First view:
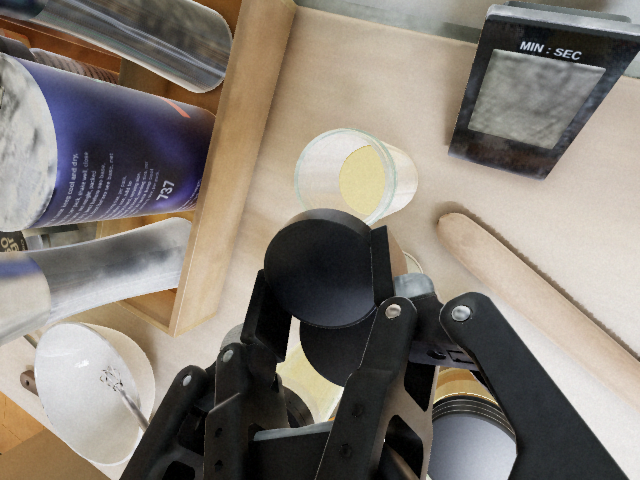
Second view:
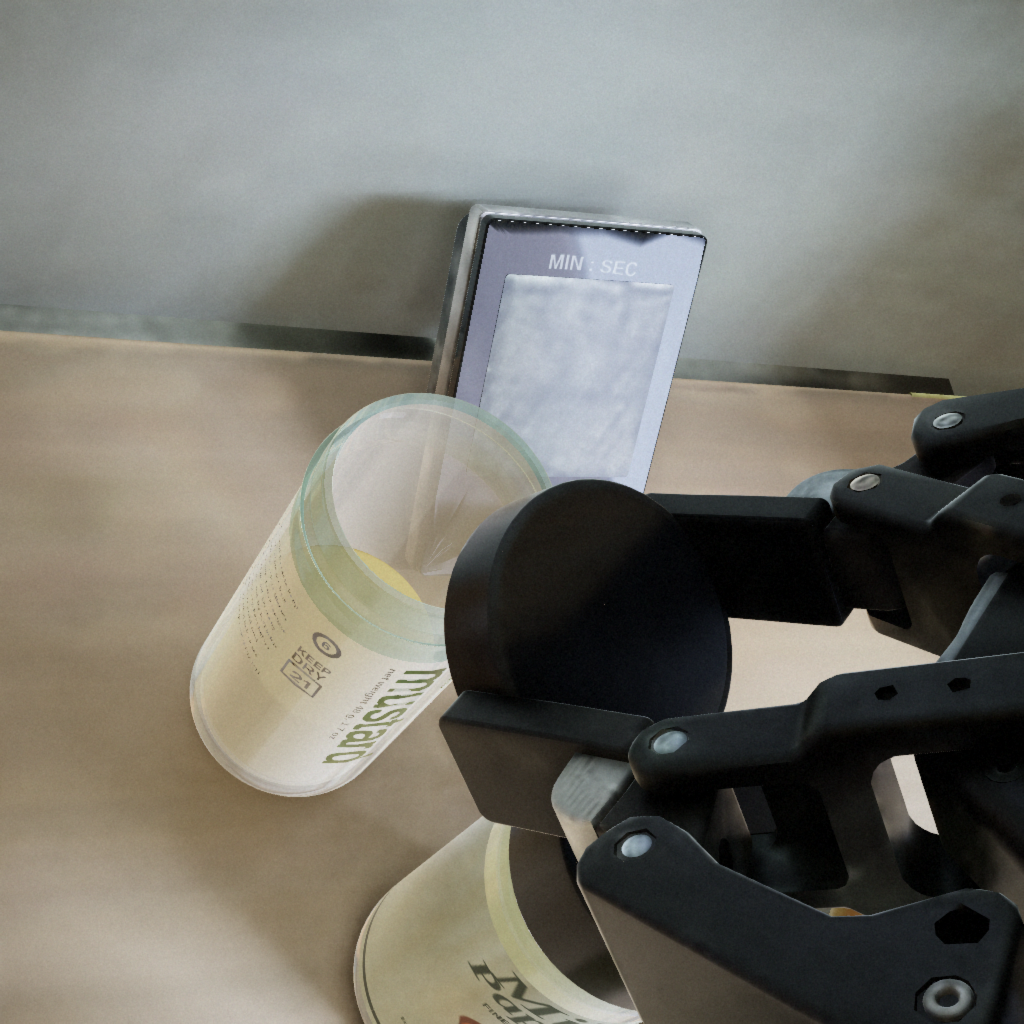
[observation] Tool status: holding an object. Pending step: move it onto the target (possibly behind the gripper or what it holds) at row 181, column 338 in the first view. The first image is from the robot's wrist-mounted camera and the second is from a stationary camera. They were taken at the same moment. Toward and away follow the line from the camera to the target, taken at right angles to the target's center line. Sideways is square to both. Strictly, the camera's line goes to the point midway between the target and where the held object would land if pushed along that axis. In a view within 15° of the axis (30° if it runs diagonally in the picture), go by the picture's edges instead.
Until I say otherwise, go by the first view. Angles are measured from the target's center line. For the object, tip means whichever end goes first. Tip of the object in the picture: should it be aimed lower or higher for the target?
lower
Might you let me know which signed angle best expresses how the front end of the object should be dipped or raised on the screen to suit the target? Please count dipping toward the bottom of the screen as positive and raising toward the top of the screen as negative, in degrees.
+16°
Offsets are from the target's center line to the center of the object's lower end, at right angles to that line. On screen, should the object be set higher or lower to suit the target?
higher
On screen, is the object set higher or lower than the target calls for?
lower
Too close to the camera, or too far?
Too far.
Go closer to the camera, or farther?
Closer.
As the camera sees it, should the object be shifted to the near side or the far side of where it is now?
the near side
